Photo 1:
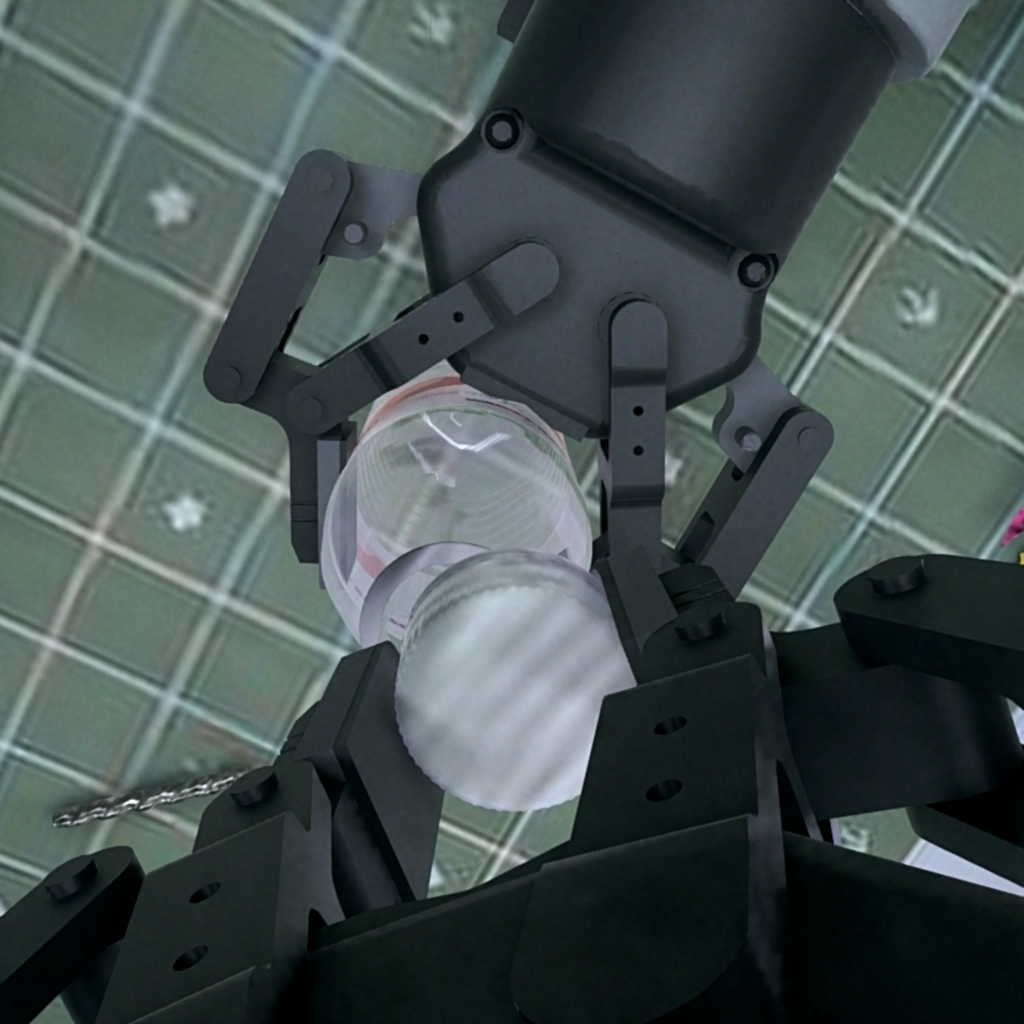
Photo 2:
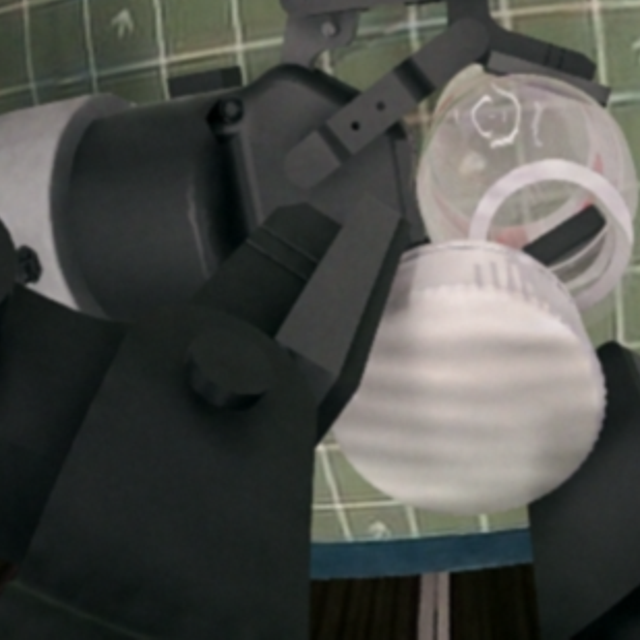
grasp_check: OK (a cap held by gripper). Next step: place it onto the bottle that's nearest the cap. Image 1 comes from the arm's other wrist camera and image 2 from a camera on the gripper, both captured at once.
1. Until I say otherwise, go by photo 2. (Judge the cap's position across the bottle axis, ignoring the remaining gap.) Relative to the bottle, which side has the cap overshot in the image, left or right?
Left
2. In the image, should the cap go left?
No
